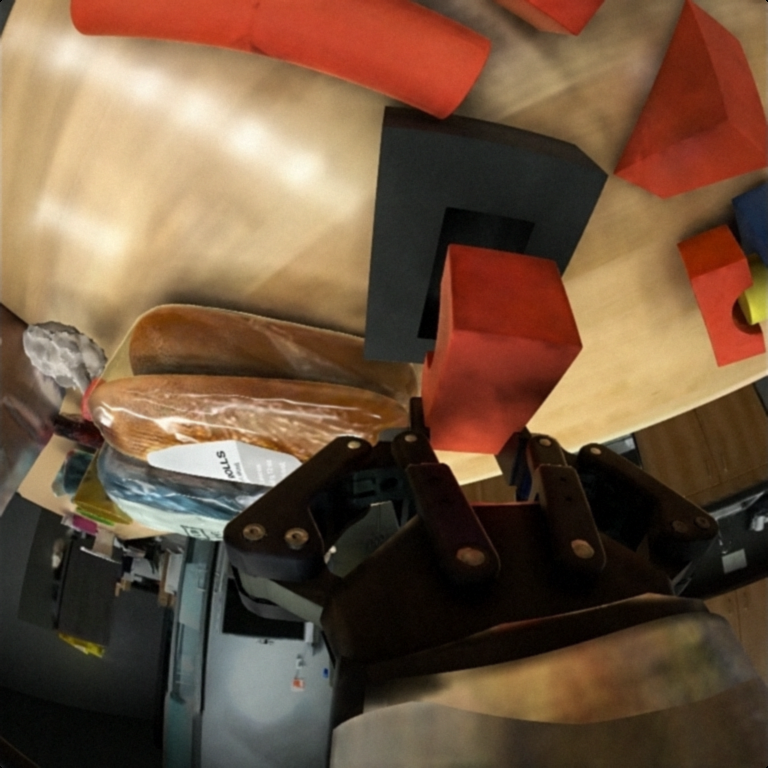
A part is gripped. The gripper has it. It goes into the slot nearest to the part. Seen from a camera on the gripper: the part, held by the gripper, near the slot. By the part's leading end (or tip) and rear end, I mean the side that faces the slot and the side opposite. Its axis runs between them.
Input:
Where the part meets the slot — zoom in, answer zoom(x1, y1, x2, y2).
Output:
zoom(280, 170, 670, 560)
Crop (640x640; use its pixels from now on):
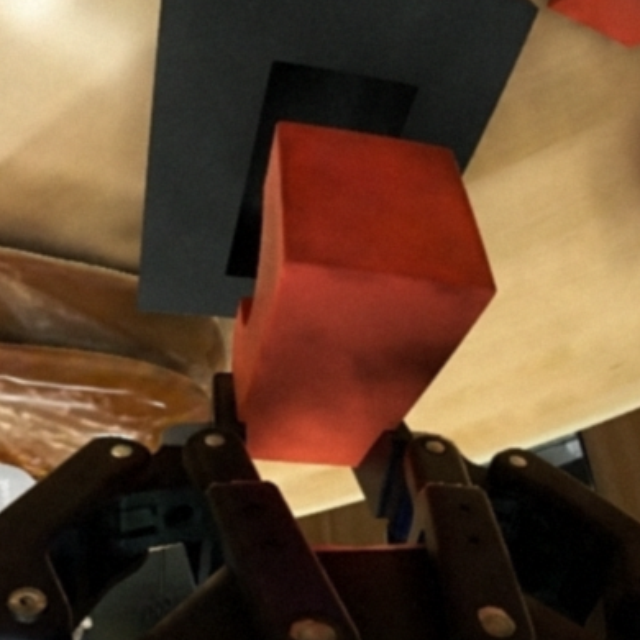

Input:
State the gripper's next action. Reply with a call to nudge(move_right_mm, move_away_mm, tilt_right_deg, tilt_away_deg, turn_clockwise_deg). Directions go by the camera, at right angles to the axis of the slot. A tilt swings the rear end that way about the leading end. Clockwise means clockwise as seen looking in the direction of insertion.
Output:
nudge(-0.3, 3.2, 4, -2, 3)

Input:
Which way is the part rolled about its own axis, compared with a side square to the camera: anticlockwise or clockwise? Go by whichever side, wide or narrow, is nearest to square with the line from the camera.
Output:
clockwise
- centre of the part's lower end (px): (326, 255)
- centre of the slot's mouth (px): (312, 190)
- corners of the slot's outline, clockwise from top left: (272, 60), (419, 86), (337, 286), (224, 275)
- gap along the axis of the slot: 0.0285 m
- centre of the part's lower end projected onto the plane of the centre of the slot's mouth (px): (311, 181)
